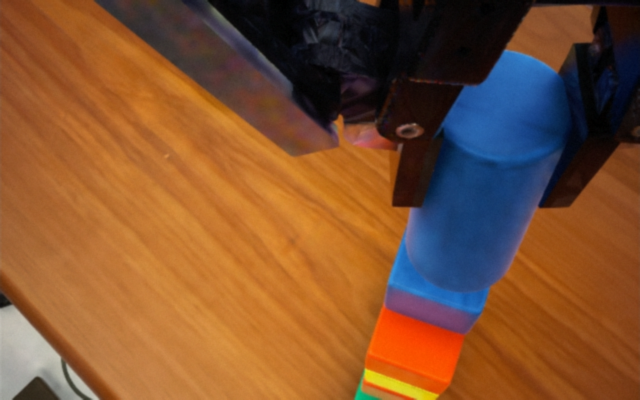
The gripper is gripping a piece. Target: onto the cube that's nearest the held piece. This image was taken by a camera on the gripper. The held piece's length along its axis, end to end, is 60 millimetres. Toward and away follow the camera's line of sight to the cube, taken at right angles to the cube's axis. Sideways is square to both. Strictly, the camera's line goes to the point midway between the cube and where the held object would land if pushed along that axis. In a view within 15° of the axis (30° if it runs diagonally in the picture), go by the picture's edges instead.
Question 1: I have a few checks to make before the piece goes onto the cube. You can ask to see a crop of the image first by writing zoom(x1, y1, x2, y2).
zoom(230, 20, 610, 400)
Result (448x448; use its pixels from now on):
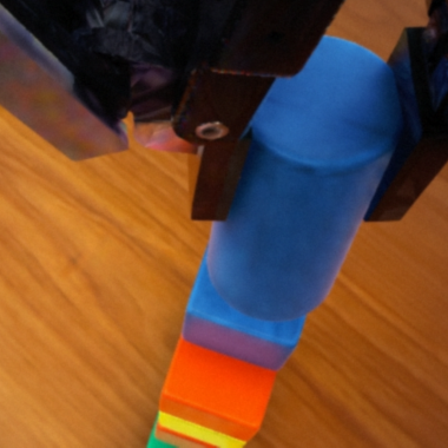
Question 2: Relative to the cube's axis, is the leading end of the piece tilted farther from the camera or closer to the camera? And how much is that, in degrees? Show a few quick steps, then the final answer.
Leading end at (270, 263)
50 mm back along its center line: (310, 135)
If it were straight, that would be at (310, 172)
The difference has a component of 36.7 px farther from the camera
At about 4.92 px/mm, that's 36.7 / 4.92 = 7.5 mm
Its back end leans asin(7.5 / 50) = 9° that way, so its leading end points closer to the camera
Answer: closer, 9°
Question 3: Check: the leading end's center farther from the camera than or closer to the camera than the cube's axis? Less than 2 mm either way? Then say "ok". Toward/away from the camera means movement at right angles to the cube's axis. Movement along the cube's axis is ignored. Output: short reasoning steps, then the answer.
Leading end at (270, 263), cube at (256, 278)
Gap along the axis ≈ 21.8 mm
Pushed straight on, it lands at (258, 291)
Its miss has a component of 11.8 px closer to the camera
Scale that way ≈ 3.64 px/mm
Offset = 11.8 / 3.64 = 3.2 mm
Answer: closer
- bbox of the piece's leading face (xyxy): [206, 209, 334, 323]
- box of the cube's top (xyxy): [184, 211, 327, 349]
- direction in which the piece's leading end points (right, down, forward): [0.02, 0.52, 0.85]
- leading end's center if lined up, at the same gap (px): (268, 249)
